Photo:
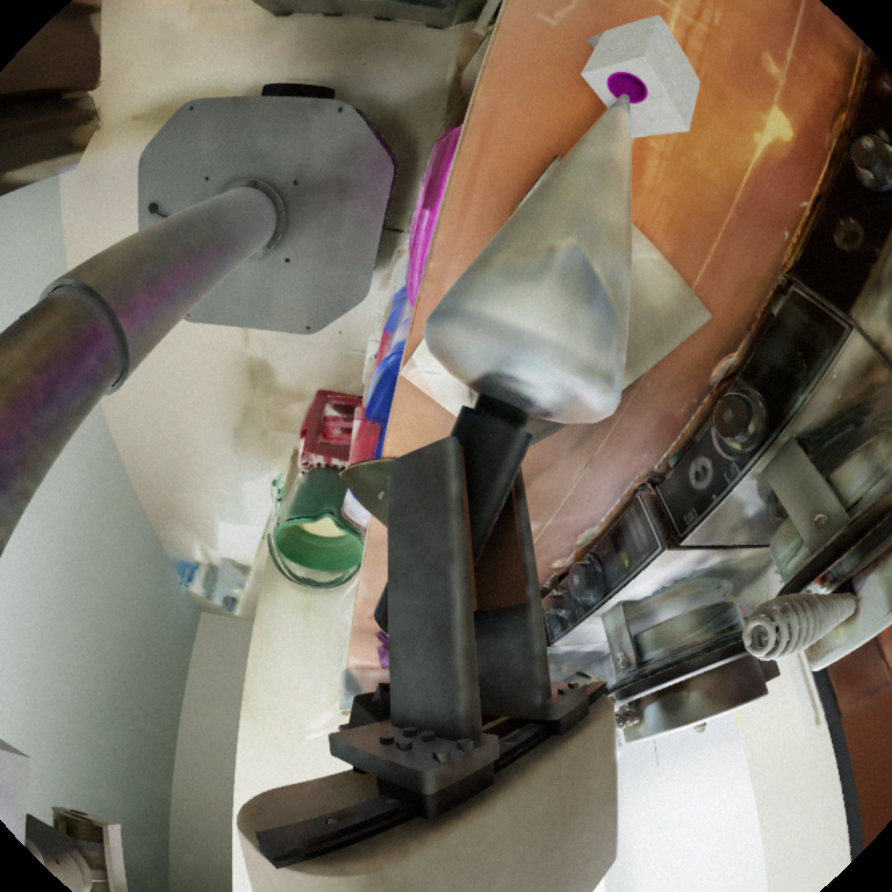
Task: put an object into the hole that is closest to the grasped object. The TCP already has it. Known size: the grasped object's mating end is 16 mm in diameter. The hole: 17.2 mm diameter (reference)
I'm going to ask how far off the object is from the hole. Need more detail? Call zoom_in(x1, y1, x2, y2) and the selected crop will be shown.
zoom_in(580, 40, 710, 170)
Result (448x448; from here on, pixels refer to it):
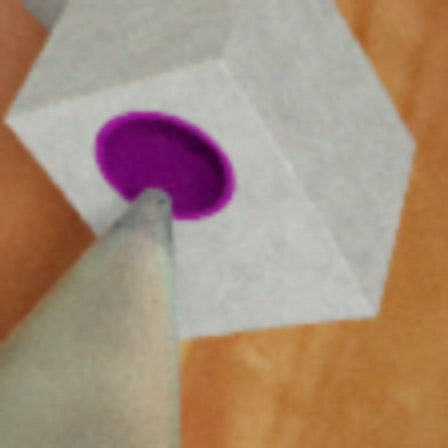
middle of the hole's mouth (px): (164, 166)
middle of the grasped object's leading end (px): (158, 192)
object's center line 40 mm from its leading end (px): (94, 370)
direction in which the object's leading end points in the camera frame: [0.39, -0.92, -0.06]
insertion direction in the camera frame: [0.41, -0.91, -0.09]
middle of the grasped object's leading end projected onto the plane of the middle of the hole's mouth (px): (172, 159)
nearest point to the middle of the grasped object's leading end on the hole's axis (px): (150, 199)
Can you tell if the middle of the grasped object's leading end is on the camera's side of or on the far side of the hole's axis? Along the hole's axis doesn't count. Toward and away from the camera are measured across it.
camera's side
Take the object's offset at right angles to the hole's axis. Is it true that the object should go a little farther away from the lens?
Yes
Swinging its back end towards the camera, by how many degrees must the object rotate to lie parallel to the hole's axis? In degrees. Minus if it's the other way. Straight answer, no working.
-1
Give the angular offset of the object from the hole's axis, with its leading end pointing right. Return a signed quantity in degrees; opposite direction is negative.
-1
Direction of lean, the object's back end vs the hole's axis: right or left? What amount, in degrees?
right, 1°
